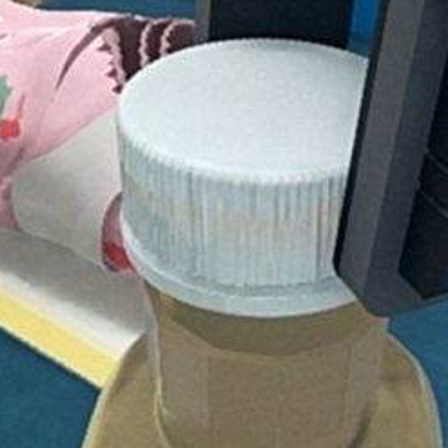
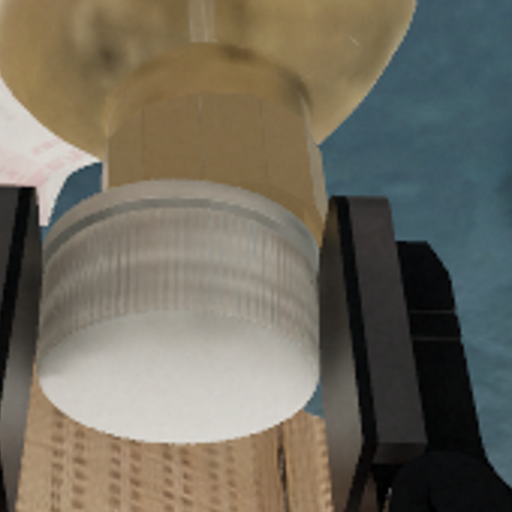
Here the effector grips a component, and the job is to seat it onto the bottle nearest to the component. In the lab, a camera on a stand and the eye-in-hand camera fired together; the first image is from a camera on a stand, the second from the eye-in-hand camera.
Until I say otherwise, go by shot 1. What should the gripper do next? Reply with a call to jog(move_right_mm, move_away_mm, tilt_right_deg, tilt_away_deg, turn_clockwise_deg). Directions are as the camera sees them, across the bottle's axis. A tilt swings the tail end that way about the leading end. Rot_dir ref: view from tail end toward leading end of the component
jog(0.5, -5.7, 1, -3, 0)
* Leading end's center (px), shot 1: [270, 220]
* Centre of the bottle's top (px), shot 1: [271, 270]
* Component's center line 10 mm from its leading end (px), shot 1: [271, 156]
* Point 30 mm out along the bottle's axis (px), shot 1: [280, 64]
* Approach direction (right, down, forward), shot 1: [-0.10, 0.82, 0.57]
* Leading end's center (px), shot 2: [180, 263]
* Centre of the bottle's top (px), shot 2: [216, 249]
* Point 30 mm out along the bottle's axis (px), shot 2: [229, 447]
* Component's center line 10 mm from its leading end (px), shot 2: [178, 326]
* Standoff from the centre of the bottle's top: 3.7 mm
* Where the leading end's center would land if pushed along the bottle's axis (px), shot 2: [179, 241]
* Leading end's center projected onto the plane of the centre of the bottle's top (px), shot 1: [269, 241]
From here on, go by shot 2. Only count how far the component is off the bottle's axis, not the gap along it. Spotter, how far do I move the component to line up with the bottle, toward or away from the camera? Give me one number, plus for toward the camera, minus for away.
-2.6 mm
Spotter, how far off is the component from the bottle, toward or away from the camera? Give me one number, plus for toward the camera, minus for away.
+2.6 mm
